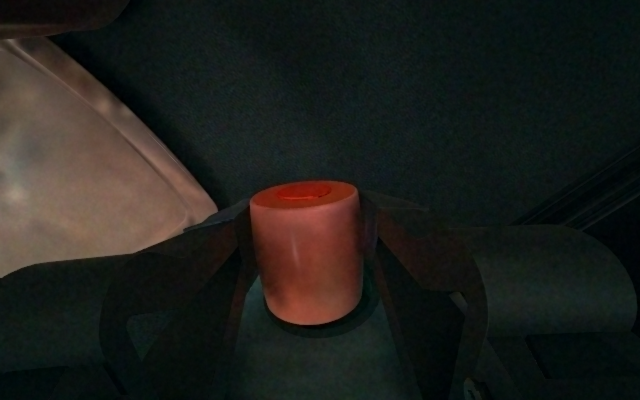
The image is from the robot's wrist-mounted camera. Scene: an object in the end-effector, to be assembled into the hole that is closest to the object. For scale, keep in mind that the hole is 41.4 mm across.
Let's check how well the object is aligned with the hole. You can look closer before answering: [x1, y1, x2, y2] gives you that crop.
[170, 100, 470, 400]
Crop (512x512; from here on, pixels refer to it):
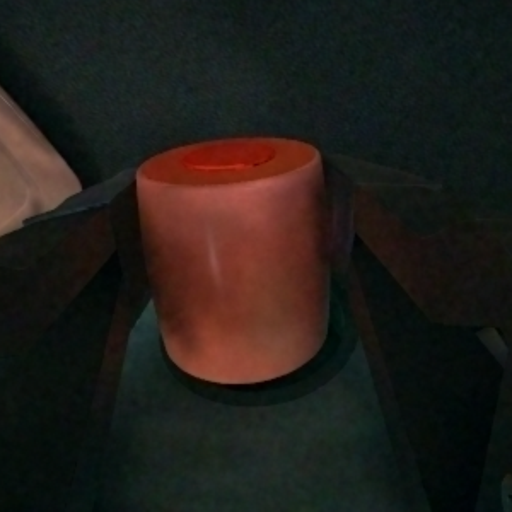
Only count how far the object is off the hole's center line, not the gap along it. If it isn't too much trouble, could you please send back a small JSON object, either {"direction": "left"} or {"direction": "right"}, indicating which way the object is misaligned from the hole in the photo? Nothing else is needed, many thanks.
{"direction": "left"}
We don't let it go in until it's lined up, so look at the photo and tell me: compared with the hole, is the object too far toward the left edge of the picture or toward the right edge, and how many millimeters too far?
Toward the left edge, 3.1 mm
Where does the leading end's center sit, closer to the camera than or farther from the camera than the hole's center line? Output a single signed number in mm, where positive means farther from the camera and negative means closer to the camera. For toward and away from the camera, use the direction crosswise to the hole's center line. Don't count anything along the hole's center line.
-8.7
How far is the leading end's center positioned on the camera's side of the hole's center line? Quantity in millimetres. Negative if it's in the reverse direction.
8.7
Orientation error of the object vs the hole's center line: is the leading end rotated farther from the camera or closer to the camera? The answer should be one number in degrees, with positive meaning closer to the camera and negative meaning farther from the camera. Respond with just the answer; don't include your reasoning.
10
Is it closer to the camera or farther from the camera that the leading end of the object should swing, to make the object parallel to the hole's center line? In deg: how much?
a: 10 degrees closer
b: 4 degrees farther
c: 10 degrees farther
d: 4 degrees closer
c
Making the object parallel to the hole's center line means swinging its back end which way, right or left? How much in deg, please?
1 degree left
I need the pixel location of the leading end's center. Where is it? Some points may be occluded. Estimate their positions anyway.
[246, 329]
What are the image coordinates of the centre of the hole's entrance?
[258, 319]
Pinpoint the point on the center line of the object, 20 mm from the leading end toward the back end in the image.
[238, 247]
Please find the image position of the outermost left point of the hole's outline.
[174, 331]
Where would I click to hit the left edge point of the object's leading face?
[164, 338]
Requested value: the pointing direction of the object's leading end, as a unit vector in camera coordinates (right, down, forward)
[0.08, 0.96, 0.28]
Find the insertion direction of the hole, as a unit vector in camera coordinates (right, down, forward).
[0.09, 0.89, 0.45]
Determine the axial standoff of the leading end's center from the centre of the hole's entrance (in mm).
5.9
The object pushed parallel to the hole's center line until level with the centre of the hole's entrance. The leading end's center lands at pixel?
[249, 348]
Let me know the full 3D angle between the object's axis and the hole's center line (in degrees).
10
